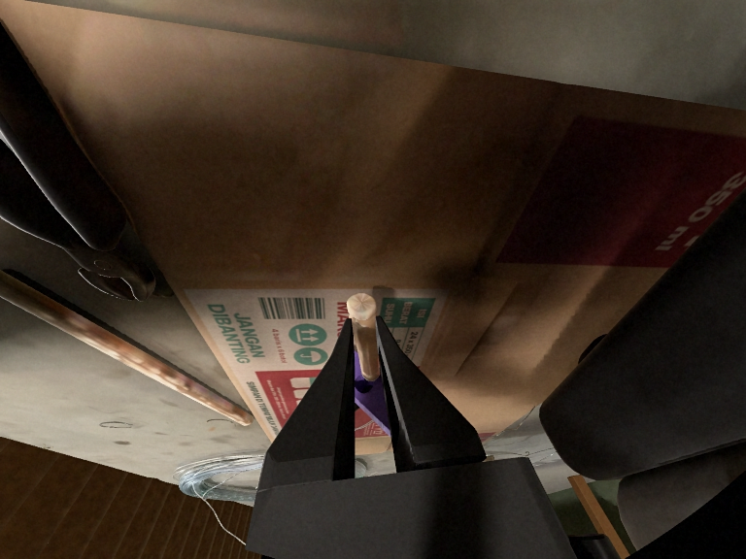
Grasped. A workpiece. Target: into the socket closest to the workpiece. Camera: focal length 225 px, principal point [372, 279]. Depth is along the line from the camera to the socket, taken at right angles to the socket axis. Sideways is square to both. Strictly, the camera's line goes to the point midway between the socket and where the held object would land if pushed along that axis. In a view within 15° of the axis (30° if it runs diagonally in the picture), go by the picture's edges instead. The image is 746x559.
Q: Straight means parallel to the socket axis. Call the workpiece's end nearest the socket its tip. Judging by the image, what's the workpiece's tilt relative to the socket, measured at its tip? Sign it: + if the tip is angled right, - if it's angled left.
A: -8°

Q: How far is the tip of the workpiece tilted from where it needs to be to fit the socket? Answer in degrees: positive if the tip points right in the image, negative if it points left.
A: -8°

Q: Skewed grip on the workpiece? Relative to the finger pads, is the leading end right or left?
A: Right

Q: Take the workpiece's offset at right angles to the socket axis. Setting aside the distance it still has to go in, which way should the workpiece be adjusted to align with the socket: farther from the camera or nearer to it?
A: Nearer

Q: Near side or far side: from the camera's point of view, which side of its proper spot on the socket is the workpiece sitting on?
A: Far side

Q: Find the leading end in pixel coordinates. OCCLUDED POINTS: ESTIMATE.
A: [370, 372]

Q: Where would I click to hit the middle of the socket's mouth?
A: [363, 383]

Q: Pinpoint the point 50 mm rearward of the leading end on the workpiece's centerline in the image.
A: [365, 335]

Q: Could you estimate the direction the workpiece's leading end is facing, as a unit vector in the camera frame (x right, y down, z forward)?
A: [0.06, 0.75, 0.66]

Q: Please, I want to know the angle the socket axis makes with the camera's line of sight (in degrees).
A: 27°

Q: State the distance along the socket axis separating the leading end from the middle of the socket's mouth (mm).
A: 1.5 mm

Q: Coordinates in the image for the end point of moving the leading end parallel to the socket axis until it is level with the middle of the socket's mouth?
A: [371, 373]

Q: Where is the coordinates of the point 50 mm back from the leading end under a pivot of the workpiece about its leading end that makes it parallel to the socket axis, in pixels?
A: [354, 337]
